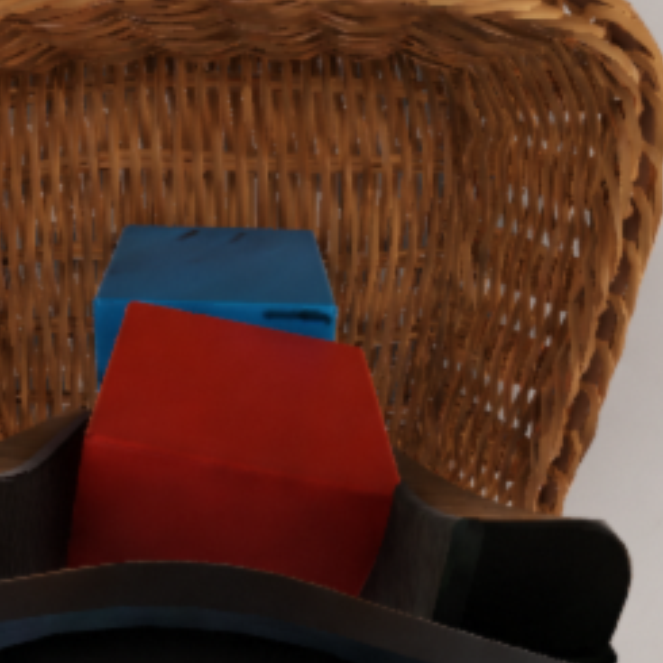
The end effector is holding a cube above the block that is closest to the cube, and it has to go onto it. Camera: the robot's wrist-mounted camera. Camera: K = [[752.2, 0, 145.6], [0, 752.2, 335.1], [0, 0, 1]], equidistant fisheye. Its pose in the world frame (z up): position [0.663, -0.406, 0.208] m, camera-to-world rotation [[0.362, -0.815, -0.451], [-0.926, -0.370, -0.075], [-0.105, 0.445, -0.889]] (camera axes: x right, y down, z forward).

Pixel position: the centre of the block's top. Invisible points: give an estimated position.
[212, 409]
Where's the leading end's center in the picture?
[222, 422]
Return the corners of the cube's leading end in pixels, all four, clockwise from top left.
[129, 297], [364, 345], [299, 526], [96, 487]
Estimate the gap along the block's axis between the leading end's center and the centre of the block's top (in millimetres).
1 mm
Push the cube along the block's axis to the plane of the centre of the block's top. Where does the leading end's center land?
[222, 418]
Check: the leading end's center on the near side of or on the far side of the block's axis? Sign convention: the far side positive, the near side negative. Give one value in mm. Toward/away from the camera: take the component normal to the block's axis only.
+2
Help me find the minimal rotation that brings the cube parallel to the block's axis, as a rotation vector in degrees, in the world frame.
[0, 0, 0]
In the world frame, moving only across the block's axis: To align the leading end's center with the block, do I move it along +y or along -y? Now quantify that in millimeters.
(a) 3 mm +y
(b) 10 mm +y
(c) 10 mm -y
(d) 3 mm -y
a
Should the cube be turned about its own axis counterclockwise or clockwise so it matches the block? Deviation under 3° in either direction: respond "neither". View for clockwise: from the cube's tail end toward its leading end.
counterclockwise
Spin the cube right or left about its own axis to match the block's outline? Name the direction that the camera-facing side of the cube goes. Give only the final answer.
left
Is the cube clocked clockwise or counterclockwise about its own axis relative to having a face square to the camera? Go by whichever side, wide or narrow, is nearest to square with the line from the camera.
clockwise
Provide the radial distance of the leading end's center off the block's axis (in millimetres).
3 mm
